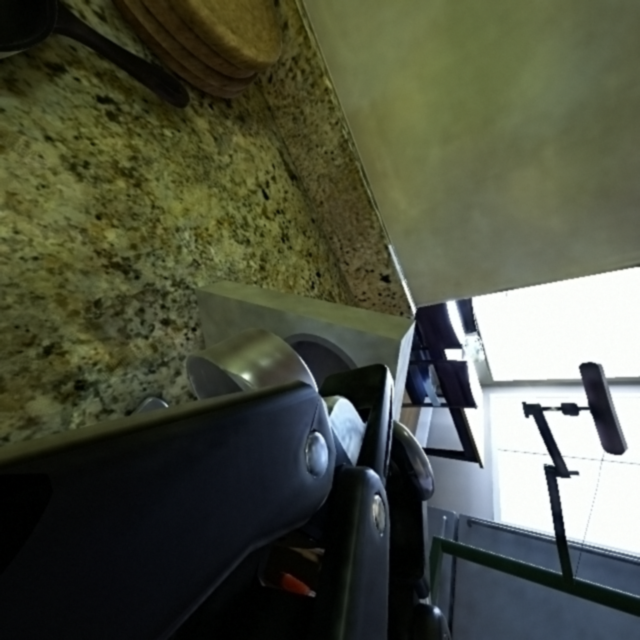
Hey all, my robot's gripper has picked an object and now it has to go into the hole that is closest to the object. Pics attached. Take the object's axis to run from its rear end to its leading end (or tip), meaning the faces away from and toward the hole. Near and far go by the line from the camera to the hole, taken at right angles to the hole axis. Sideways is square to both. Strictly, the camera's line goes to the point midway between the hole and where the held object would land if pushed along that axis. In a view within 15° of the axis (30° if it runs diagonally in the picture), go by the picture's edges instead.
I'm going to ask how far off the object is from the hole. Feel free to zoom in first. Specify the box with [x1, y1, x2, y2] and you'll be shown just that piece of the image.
[140, 210, 470, 540]
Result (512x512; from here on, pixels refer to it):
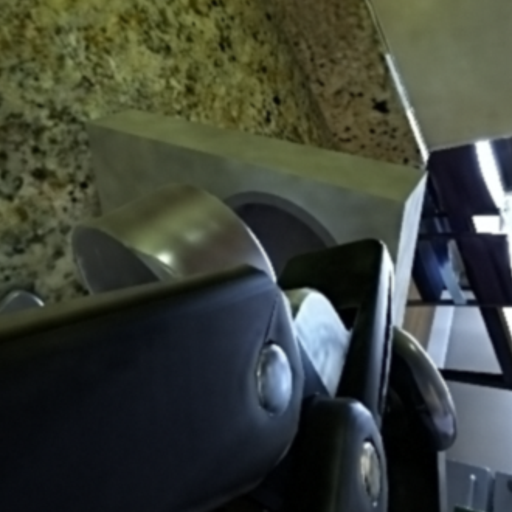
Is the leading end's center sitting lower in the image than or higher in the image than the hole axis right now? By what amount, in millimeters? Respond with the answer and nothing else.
22.0 mm higher
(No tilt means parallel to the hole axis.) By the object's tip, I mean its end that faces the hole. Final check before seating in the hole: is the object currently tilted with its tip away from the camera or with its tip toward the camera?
It is tilted with its tip 10° toward the camera.
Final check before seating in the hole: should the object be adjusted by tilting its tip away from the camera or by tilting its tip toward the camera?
It should be adjusted by tilting its tip 10° away from the camera.
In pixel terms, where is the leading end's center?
(213, 255)
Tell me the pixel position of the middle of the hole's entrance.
(273, 272)
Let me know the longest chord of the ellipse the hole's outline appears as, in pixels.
155
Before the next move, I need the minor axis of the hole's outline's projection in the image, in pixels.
105
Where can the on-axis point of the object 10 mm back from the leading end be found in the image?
(194, 271)
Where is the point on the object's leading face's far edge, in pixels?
(189, 282)
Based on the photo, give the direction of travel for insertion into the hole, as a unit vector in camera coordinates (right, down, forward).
[0.52, -0.34, 0.78]
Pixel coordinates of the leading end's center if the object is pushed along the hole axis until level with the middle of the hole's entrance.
(259, 219)
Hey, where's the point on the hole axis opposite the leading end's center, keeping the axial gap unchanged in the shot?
(230, 315)
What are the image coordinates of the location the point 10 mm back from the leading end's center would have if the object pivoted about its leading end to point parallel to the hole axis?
(195, 269)
